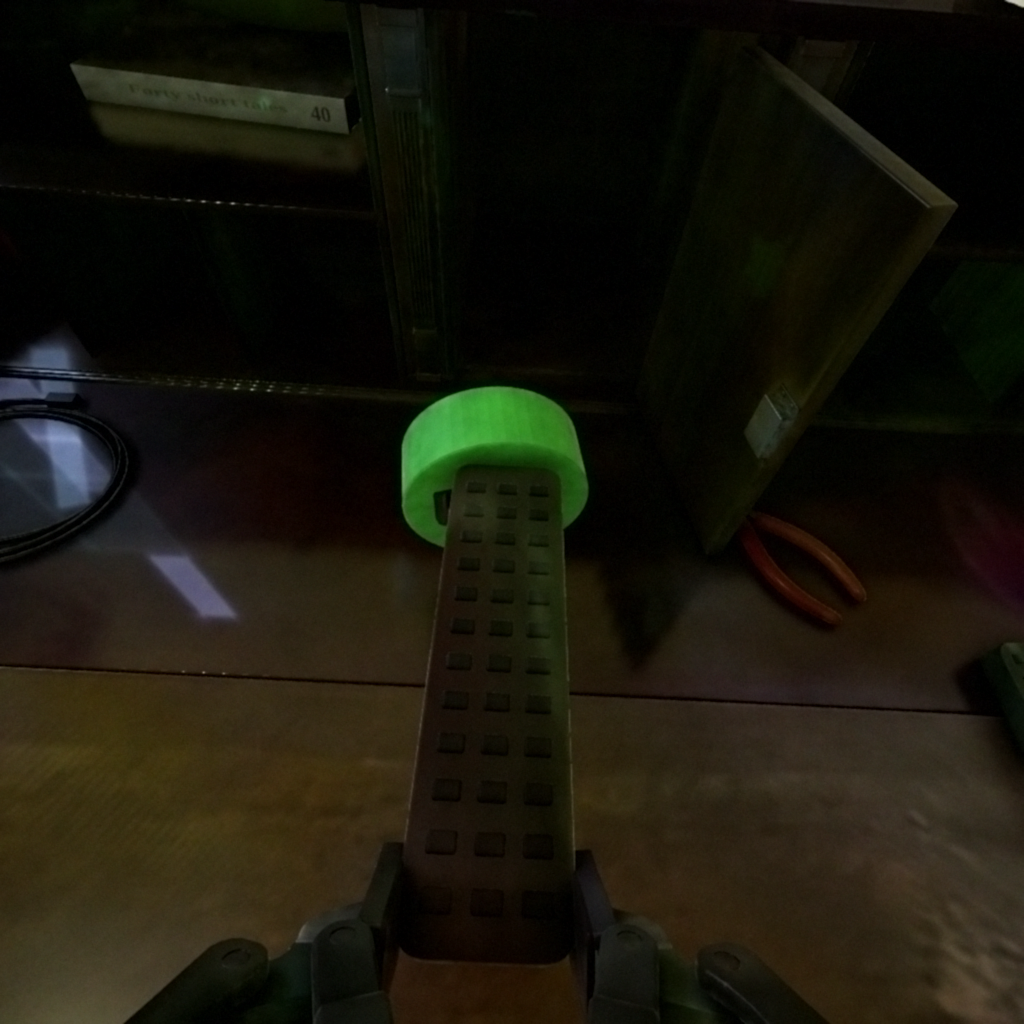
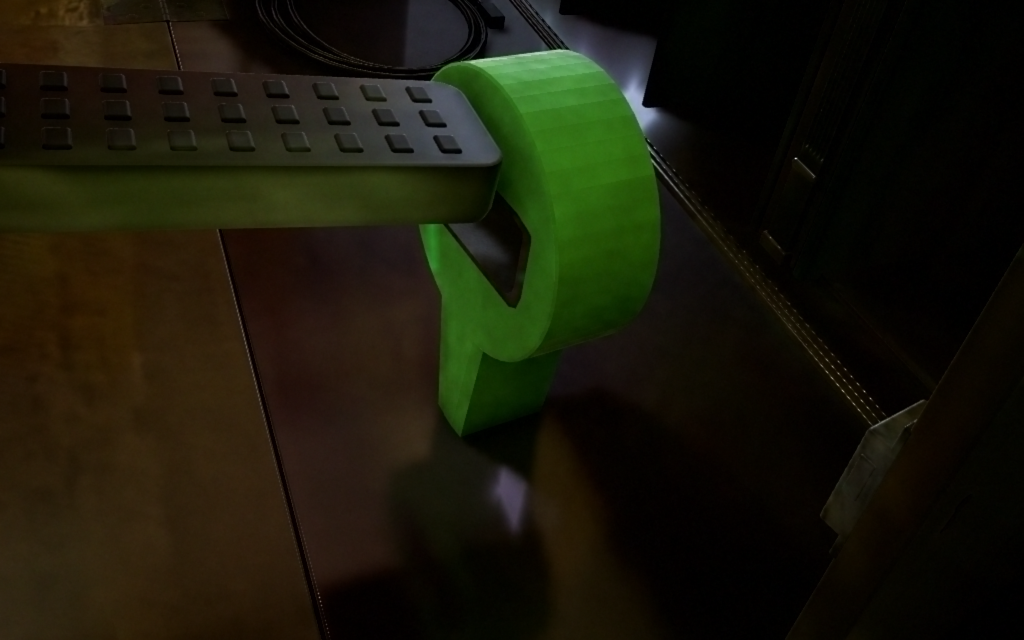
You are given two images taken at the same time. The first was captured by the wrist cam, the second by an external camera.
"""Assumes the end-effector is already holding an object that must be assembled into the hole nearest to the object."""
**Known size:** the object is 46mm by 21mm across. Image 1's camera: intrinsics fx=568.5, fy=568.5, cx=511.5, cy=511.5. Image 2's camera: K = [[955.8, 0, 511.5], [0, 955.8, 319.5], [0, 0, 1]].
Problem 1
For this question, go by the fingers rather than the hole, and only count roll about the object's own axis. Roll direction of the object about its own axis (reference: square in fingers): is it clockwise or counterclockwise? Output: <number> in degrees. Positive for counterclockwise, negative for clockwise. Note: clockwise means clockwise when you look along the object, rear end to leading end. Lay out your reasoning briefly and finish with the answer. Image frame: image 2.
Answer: Across its leading end, its midline runs from (470, 178) to (483, 120)
Square in the fingers, that would run from (470, 178) to (483, 120)
So it's rolled about 0°
So: 0

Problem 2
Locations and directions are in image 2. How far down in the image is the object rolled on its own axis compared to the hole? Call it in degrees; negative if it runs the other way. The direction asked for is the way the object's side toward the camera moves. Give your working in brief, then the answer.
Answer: Across its leading end, its midline runs from (470, 178) to (483, 120)
Matched to the hole, that would run from (470, 179) to (483, 120)
So it's rolled about 1° down in the image
So: +1

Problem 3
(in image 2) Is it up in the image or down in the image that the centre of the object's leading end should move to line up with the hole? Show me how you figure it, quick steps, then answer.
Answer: Leading end at (476, 150), hole at (475, 216)
Gap along the axis ≈ 4.7 mm
Pushed straight in, it lands at (491, 147)
Its miss has a component of 64.7 px up in the image
Scale that way ≈ 3.47 px/mm
Offset = 64.7 / 3.47 = 18.6 mm
So: down

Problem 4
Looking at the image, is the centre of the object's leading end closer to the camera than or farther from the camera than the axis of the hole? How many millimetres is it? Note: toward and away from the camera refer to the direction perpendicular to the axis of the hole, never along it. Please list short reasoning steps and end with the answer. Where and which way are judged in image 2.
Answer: Image 2: leading end at (476, 150), hole at (475, 216)
Image 1: leading end at (507, 479), hole at (496, 505)
Let g be the gap along the axis, d the offset away from image 2's camera, and s the offset downward in image 2
s ≈ -18.6 mm
In image 2 it looks -4.2 mm out along the axis: 0.9 g + 0.44 d + 0.02 s = -4.2
In image 1 it looks 6.2 mm across the axis (right is positive): -0.85 d + 0.52 s = 6.2
Solving: g = 4.9 mm, d = -18.7 mm
So: 18.7 mm closer

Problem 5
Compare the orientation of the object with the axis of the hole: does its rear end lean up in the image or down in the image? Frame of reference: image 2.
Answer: up

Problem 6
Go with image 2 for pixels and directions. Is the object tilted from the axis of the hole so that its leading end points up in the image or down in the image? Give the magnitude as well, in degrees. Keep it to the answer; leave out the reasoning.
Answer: 10° down
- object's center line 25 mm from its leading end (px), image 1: (505, 522)
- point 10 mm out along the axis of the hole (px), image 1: (498, 522)
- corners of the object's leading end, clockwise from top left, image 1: (463, 461), (553, 467), (549, 495), (463, 490)
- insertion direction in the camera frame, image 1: [-0.12, -0.82, 0.57]
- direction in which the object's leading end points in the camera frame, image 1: [0.03, -0.76, 0.65]
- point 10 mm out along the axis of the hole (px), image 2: (445, 223)
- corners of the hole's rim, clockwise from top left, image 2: (441, 135), (524, 229), (511, 302), (434, 206)
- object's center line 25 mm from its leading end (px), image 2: (390, 149)
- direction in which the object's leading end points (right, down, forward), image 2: [0.91, -0.06, 0.41]
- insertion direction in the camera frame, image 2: [0.86, -0.23, 0.45]
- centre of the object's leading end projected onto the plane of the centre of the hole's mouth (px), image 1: (506, 471)
